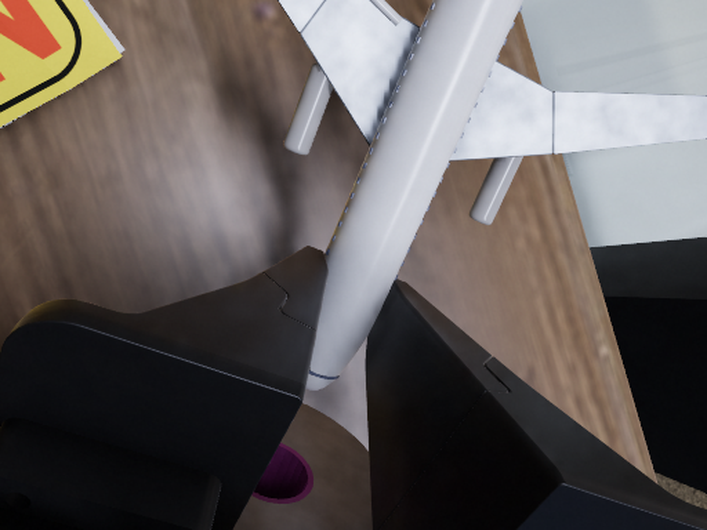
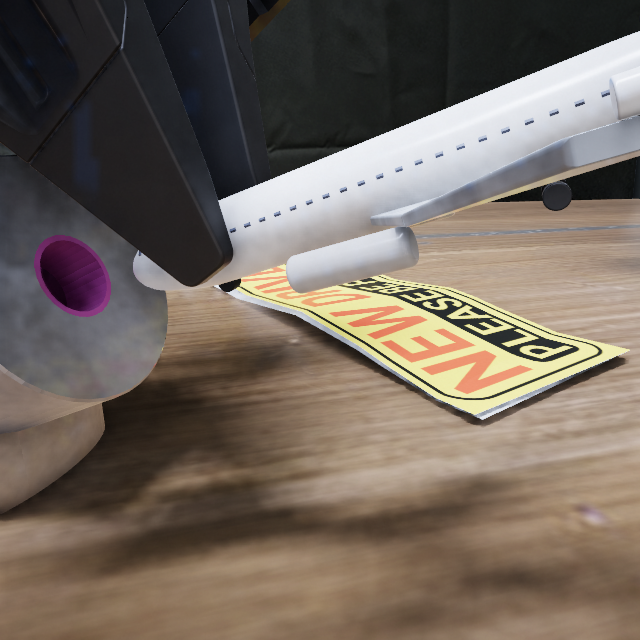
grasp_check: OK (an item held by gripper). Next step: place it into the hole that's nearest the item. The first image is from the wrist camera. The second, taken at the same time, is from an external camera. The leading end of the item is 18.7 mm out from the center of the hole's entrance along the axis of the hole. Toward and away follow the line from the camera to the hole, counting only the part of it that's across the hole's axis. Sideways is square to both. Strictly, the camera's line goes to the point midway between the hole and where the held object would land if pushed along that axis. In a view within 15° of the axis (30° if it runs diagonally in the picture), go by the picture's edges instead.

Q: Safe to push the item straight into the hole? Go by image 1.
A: Not yet. Swing the item's tail end 6° towards the camera, pivoting on its leading end. Move the item 6.1 mm towards the camera. Then push it straight in.
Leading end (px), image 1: [305, 388]
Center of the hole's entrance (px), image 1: [270, 468]
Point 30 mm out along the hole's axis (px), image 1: [316, 357]
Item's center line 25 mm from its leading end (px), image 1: [348, 288]
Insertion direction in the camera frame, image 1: [-0.36, 0.87, 0.34]
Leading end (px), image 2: [138, 272]
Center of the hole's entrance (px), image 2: [75, 275]
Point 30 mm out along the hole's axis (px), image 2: [169, 227]
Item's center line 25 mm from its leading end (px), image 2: [230, 241]
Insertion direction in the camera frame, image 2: [-0.86, 0.31, 0.41]
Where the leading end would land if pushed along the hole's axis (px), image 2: [81, 300]
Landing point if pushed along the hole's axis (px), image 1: [278, 453]
